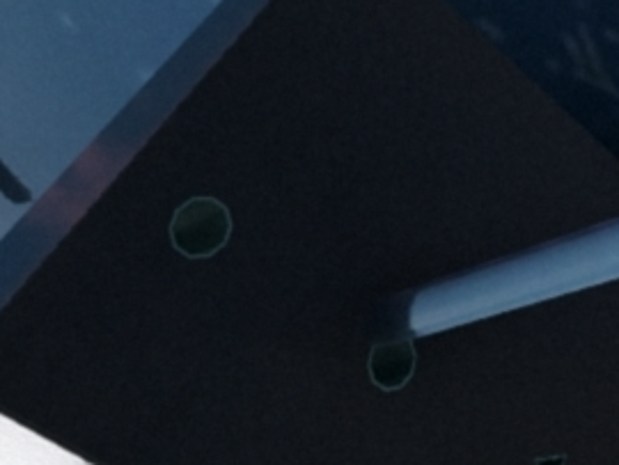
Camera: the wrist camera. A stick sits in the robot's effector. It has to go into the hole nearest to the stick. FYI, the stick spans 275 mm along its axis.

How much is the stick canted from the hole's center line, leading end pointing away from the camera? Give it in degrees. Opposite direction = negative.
5
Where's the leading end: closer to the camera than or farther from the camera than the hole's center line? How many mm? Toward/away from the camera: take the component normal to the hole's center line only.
Closer, 2.6 mm
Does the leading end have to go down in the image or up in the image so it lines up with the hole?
Down
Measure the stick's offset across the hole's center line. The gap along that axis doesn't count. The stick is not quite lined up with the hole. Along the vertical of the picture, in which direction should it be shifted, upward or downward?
Downward
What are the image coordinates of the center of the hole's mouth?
[392, 360]
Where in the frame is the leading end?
[383, 322]
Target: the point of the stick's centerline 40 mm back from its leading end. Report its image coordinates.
[548, 269]
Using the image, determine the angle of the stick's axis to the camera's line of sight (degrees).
31°
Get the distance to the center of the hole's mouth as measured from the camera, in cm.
19.1 cm
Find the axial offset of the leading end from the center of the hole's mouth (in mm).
2.7 mm
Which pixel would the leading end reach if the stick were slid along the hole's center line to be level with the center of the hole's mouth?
[372, 326]
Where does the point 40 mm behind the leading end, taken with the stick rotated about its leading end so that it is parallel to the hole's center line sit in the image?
[566, 261]
